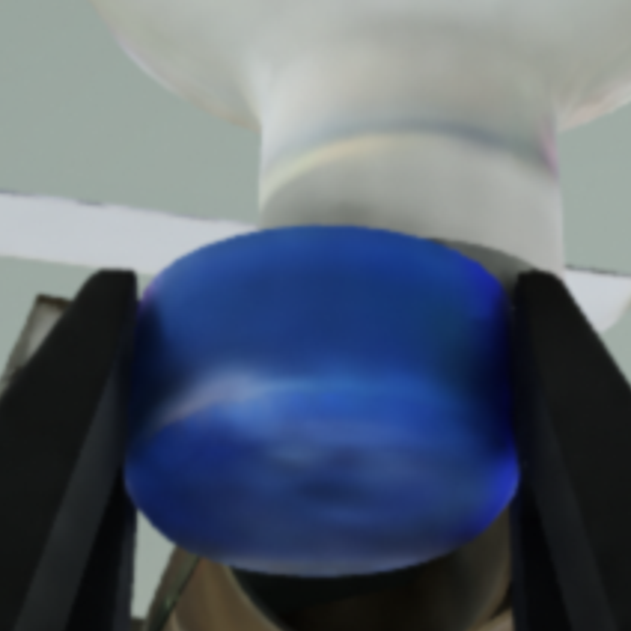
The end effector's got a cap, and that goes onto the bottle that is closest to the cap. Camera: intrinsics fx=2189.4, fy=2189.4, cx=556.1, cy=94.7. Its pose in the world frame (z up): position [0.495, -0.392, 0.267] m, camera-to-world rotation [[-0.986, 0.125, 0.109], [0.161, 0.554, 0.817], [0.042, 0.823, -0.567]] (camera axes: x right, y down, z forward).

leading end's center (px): [326, 321]
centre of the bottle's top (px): [411, 318]
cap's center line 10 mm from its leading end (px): [324, 442]
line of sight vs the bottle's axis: 61.2°
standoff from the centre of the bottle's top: 2 mm
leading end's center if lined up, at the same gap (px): [411, 341]
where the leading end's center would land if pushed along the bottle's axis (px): [327, 297]
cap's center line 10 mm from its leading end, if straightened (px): [324, 442]

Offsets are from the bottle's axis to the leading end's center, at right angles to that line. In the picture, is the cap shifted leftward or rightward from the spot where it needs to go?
It's shifted leftward.

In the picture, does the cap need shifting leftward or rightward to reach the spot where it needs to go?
It needs shifting rightward.

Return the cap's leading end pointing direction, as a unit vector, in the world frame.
[0.00, 0.00, -1.00]

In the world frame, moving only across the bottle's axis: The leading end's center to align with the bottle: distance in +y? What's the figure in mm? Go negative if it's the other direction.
5

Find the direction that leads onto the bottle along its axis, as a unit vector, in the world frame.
[0.00, 0.00, -1.00]

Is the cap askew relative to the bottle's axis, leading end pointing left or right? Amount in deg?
0.1° right

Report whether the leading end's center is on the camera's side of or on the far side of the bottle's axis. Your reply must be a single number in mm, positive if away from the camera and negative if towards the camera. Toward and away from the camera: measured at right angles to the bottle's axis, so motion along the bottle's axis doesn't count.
-3

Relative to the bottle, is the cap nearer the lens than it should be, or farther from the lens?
Nearer
